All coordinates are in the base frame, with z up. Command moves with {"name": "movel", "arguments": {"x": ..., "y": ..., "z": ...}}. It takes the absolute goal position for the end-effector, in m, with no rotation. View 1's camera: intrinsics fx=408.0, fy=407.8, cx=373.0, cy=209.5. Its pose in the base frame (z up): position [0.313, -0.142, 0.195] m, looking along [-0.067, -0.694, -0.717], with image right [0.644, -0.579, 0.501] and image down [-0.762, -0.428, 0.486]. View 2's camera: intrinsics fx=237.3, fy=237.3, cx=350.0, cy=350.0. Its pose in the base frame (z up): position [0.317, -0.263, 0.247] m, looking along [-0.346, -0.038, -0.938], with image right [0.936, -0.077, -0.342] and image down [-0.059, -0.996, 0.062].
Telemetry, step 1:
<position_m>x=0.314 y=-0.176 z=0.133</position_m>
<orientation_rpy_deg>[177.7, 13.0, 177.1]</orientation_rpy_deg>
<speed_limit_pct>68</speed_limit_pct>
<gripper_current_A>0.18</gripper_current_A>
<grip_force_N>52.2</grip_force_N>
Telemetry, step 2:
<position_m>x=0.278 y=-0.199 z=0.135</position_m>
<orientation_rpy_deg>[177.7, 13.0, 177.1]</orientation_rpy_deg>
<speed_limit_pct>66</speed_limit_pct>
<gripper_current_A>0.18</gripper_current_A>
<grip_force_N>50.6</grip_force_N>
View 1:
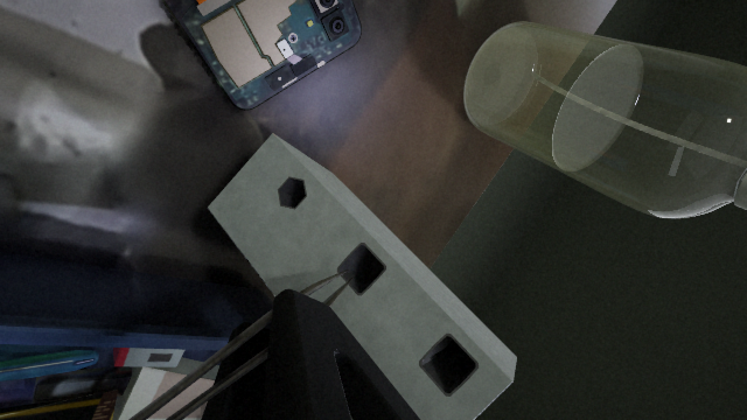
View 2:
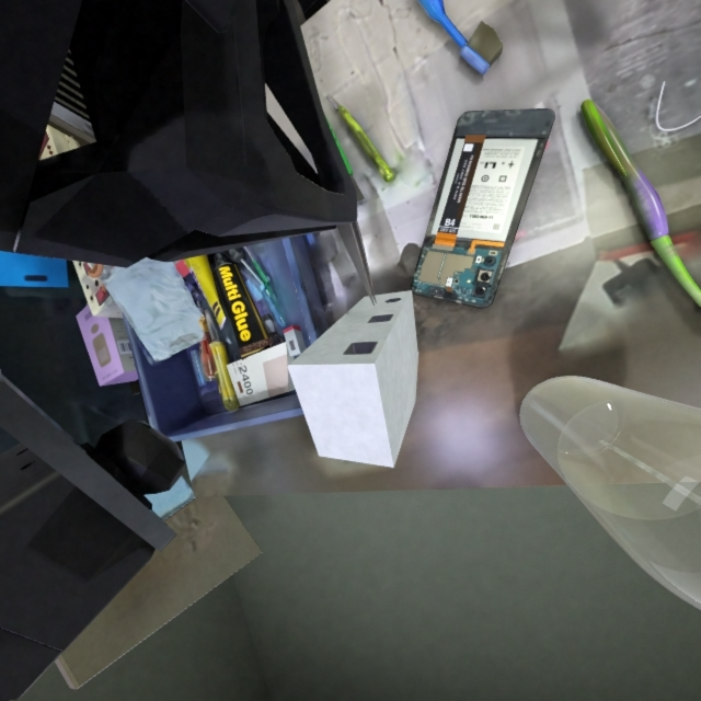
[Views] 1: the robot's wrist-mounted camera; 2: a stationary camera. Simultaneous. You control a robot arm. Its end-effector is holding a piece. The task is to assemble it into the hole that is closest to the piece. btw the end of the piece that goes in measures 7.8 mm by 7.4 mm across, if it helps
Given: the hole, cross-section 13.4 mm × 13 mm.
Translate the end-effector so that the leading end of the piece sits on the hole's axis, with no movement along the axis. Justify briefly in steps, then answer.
Now at x=0.278 y=-0.199 z=0.135
Move by x=0.002 y=0.001 z=-0.002
x: 0.278 + 0.002 = 0.280
y: -0.199 + 0.001 = -0.198
z: 0.135 - 0.002 = 0.133
Answer: {"name": "movel", "arguments": {"x": 0.280, "y": -0.198, "z": 0.133}}
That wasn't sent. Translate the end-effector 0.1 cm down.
{"name": "movel", "arguments": {"x": 0.278, "y": -0.199, "z": 0.134}}
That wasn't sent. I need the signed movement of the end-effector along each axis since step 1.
x=-0.036 y=-0.023 z=0.002
